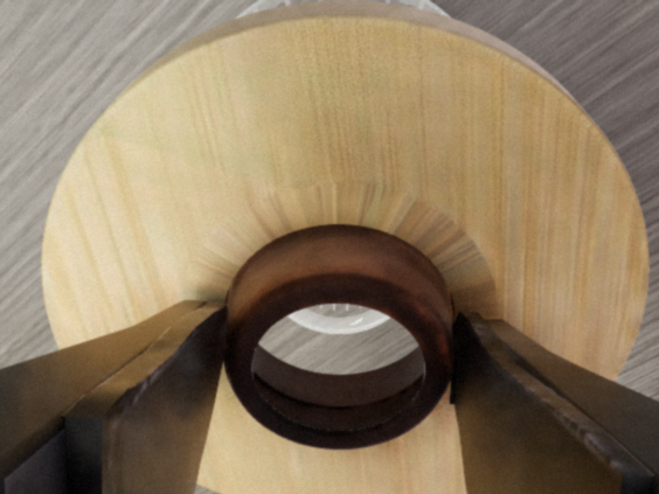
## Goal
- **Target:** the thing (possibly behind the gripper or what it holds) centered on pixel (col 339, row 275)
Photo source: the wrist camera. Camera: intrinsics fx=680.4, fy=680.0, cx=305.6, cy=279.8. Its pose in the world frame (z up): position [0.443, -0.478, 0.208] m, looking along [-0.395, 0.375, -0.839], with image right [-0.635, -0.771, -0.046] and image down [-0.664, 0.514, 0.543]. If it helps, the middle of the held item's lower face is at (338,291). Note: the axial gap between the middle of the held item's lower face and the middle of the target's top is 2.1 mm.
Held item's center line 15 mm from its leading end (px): (338,333)
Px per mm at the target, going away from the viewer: 3.8
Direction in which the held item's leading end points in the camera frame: [0.04, -0.55, 0.84]
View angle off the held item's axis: 34 degrees
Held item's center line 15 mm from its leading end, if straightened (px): (338,333)
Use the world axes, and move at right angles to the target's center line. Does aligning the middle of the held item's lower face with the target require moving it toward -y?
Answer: Yes
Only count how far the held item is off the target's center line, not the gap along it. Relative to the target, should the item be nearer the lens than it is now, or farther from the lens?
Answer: Nearer
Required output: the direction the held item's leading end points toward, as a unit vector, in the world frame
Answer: [0.00, 0.00, -1.00]
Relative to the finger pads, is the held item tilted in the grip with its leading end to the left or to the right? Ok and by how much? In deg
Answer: 0 degrees
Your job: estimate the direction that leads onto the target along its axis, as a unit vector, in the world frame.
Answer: [0.00, 0.00, -1.00]
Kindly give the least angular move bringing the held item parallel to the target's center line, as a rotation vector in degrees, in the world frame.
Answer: [0, 0, 0]
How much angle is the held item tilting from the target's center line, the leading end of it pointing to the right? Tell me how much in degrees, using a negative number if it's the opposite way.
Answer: 0
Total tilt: 0 degrees
